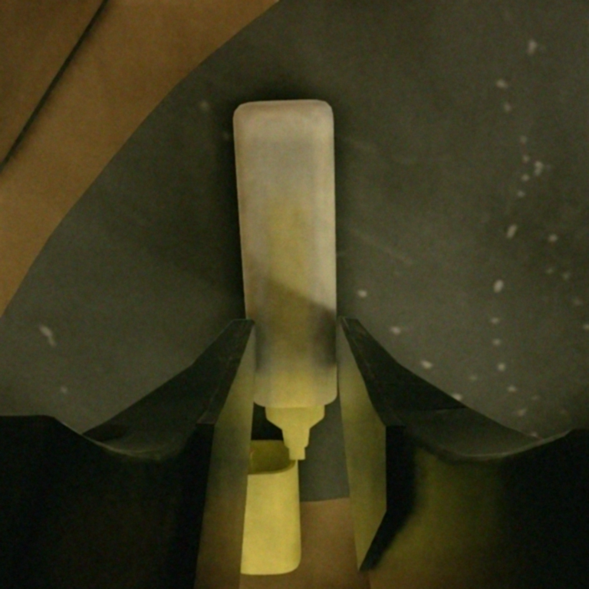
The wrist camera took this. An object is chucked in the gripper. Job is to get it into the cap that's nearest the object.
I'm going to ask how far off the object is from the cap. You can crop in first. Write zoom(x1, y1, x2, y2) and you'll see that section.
zoom(200, 260, 460, 520)
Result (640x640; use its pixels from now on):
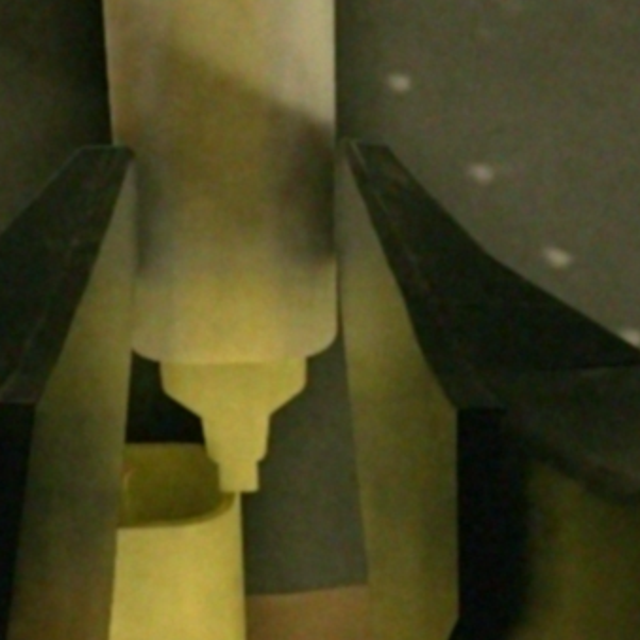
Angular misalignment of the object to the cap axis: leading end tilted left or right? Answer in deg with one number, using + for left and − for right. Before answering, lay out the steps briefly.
Leading end at [238, 488]
50 mm back along its center line: [223, 106]
If it were straight, that would be at [219, 109]
The difference has a component of 4.0 px right
At about 9.46 px/mm, that's 4.0 / 9.46 = 0.4 mm
Its tail end leans asin(0.4 / 50) = 0° that way
Answer: 0
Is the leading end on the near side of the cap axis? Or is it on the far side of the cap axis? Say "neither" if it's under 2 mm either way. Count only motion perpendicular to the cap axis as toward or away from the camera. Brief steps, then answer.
Leading end at [238, 488], cap at [141, 484]
Gap along the axis ≈ 1.3 mm
Pushed straight in, it lands at [238, 496]
Its miss has a component of 20.7 px to the near side
Scale that way ≈ 5.5 px/mm
Offset = 20.7 / 5.5 = 3.8 mm
Answer: Near side
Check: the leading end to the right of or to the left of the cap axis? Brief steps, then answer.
Leading end at [238, 488], cap at [141, 484]
Gap along the axis ≈ 1.3 mm
Pushed straight in, it lands at [238, 496]
Its miss has a component of 96.2 px right
Scale that way ≈ 8.27 px/mm
Offset = 96.2 / 8.27 = 11.6 mm
Answer: Right
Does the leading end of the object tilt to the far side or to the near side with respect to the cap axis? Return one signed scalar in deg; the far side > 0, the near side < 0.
-1
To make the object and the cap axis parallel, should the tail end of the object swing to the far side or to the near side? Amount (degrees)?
Near side, 1°
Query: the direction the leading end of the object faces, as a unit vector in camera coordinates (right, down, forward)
[0.03, 0.92, 0.39]
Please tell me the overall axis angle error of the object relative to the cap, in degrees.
1°
